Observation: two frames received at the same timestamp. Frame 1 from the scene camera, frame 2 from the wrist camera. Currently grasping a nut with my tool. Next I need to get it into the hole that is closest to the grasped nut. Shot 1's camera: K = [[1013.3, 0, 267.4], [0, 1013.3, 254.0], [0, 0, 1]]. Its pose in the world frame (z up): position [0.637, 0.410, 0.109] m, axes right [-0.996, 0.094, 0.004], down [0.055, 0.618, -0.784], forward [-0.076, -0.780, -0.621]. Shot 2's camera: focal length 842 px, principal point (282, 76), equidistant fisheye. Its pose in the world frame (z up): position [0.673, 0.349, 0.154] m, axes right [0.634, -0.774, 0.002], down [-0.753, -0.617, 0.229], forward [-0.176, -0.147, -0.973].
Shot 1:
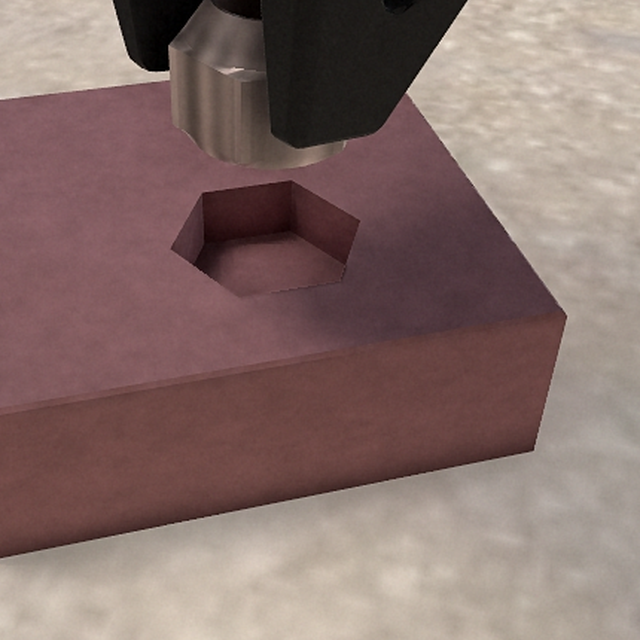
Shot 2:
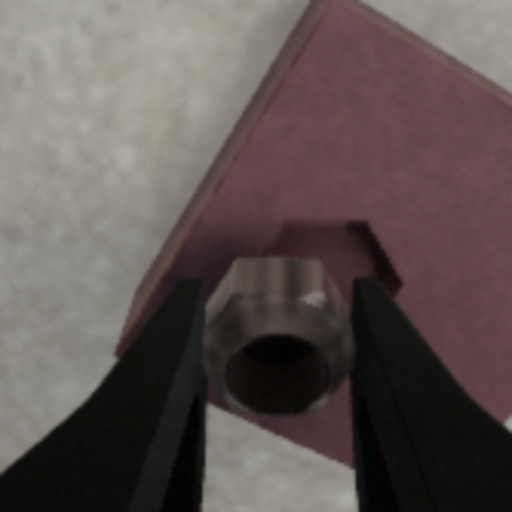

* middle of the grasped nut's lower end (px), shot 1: (269, 125)
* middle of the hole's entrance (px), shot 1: (267, 234)
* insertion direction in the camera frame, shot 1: [0.00, 0.78, 0.62]
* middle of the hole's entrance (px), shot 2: (324, 284)
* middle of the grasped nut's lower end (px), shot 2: (277, 314)
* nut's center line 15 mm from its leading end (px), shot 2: (277, 374)
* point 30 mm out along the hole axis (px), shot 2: (334, 382)
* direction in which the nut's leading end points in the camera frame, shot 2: [-0.01, -0.25, 0.97]
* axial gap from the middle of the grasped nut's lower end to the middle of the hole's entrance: 24 mm
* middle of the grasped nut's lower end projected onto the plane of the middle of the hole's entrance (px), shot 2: (277, 244)
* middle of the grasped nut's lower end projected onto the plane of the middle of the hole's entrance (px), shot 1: (268, 286)
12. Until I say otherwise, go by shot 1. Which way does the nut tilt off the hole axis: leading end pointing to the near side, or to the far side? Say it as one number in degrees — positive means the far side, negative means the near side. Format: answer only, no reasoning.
-1
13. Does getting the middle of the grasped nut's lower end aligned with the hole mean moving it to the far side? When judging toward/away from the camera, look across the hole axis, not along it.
yes
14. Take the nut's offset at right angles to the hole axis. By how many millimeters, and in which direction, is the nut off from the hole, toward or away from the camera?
11 mm toward the camera
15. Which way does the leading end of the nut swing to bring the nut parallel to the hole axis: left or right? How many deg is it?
right, 1°
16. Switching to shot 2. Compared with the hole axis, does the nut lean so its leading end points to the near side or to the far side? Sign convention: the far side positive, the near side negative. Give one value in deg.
-1
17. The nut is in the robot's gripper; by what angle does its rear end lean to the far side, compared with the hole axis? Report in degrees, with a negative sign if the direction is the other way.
1
